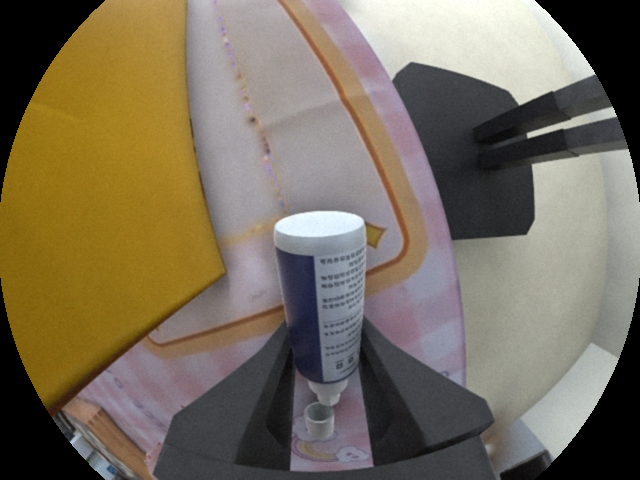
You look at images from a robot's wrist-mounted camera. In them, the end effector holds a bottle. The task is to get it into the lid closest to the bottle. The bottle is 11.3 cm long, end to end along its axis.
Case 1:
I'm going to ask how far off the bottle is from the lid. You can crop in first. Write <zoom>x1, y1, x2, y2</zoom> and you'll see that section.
<zoom>280, 320, 390, 430</zoom>
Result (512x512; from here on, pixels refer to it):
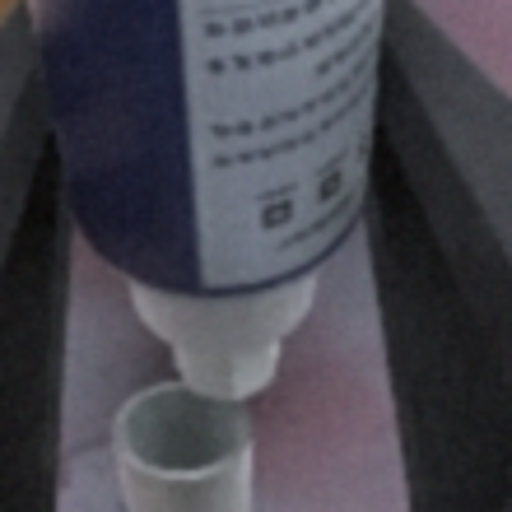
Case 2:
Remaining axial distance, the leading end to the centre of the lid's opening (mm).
4.7 mm
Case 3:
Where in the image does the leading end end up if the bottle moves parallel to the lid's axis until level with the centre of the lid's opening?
(228, 380)
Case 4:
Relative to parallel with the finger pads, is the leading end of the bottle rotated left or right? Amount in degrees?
0 deg
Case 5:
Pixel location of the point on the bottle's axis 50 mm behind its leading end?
(215, 135)
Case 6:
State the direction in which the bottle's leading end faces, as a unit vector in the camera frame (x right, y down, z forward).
[0.05, 0.93, 0.36]
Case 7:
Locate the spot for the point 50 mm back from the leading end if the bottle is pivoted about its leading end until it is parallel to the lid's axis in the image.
(215, 64)
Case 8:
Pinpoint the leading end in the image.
(227, 359)
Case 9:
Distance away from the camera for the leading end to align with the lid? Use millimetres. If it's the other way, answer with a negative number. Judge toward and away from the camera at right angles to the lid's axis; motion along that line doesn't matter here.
-8.7
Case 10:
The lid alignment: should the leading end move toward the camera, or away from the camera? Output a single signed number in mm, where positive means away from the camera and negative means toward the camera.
-8.7
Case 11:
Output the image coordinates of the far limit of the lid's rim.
(180, 387)
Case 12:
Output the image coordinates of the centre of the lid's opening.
(182, 428)
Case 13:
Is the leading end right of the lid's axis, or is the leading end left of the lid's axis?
right
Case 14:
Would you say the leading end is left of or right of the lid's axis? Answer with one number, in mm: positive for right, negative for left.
6.5
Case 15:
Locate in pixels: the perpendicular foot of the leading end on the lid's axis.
(180, 407)
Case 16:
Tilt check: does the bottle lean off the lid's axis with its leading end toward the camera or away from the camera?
away
